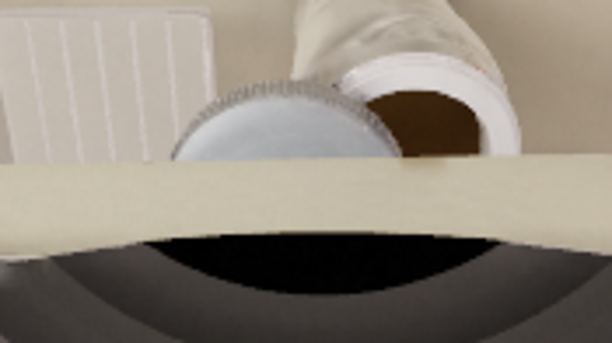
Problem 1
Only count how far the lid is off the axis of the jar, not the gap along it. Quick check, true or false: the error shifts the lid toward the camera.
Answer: False
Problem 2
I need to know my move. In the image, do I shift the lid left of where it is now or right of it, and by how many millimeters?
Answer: Right of it, 26 mm
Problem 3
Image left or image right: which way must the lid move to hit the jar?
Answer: Image right
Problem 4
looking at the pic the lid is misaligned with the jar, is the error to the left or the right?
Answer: to the left
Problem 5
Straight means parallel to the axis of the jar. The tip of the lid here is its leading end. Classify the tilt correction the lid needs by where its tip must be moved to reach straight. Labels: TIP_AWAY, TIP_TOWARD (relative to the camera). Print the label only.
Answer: TIP_TOWARD
